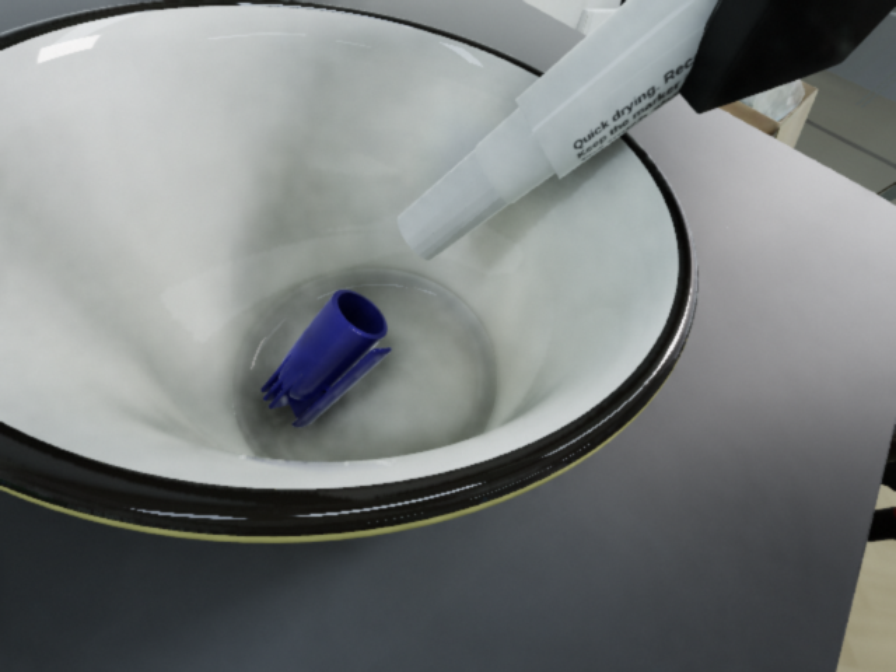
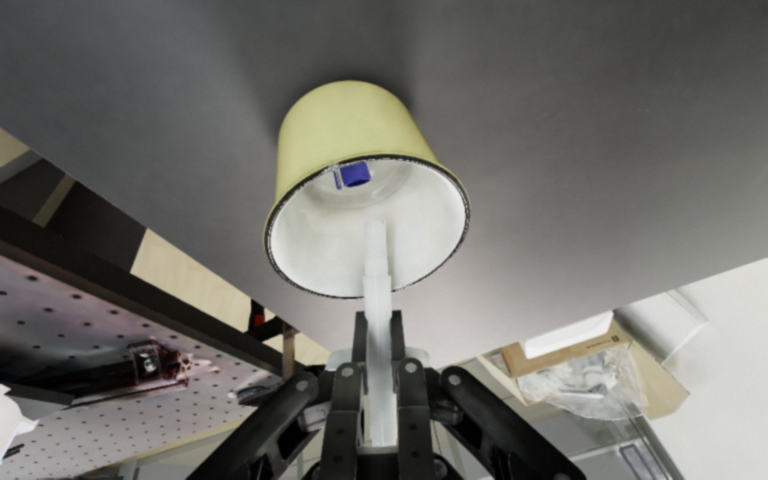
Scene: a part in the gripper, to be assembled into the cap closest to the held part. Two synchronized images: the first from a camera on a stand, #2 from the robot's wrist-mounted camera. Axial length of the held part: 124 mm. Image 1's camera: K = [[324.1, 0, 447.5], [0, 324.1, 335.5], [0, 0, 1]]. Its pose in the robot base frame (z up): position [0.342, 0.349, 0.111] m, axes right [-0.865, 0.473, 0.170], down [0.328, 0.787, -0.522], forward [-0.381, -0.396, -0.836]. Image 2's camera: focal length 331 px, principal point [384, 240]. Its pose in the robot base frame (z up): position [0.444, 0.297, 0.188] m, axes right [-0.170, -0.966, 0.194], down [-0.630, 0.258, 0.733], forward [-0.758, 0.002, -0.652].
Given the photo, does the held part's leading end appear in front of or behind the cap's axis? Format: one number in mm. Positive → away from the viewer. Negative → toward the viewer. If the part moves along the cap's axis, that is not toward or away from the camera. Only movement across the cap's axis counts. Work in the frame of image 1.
2.4
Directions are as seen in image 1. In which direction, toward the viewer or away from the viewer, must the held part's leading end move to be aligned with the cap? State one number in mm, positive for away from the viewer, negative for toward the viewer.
-2.4
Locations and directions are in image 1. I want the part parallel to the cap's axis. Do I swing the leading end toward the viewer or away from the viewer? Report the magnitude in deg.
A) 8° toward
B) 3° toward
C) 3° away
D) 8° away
A
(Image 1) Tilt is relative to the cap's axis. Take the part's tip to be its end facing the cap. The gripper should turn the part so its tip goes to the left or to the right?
So the tip goes to the right.
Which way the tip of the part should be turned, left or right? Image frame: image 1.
It should be turned to the right.
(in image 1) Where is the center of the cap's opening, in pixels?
[362, 313]
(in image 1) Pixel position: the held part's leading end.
[416, 237]
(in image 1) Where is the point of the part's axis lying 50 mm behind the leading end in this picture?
[659, 44]
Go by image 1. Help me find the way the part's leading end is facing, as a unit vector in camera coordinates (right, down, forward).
[-0.77, 0.43, 0.48]
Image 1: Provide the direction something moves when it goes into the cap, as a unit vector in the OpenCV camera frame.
[-0.68, 0.61, 0.40]
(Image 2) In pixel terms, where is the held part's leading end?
[374, 221]
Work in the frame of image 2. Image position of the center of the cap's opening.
[358, 183]
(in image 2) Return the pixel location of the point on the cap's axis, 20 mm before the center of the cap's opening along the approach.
[367, 218]
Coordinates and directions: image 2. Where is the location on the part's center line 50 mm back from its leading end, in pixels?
[378, 312]
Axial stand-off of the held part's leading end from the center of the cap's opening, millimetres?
22.7 mm
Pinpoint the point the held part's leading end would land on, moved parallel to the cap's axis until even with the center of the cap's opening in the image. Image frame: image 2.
[363, 181]
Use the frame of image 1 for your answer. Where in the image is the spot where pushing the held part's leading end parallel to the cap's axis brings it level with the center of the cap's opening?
[358, 303]
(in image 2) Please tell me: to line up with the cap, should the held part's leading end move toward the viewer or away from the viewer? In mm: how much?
Toward, 0.3 mm
